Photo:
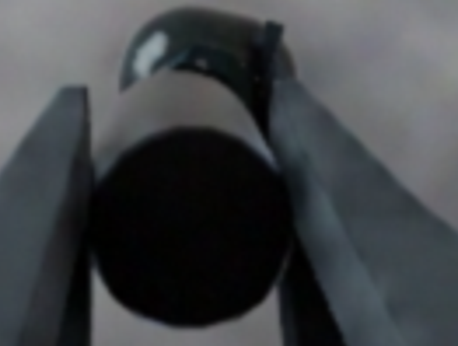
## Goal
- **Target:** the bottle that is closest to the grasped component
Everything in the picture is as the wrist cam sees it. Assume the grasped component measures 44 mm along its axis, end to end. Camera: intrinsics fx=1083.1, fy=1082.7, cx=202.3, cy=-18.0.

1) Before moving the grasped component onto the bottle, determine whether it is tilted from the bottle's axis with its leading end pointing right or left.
left
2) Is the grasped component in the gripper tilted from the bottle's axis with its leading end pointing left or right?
left
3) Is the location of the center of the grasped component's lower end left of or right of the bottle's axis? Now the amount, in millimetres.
left, 1 mm
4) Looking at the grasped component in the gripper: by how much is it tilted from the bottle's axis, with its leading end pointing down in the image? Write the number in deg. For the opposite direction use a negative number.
-0.6
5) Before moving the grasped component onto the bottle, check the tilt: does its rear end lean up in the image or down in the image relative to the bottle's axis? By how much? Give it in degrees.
down, 0.6°
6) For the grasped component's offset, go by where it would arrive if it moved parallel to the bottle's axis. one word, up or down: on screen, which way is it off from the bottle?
down
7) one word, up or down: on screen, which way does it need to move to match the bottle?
up
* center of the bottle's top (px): [189, 123]
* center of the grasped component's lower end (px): [177, 149]
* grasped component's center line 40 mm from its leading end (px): [189, 220]
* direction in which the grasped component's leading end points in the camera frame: [-0.05, -0.01, 1.00]
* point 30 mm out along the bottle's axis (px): [171, 159]
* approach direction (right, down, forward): [0.05, 0.00, 1.00]
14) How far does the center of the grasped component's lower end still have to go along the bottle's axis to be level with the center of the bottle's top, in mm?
Can't tell exactly when looking along the axis: about 0 to 15 mm. A side view would help.
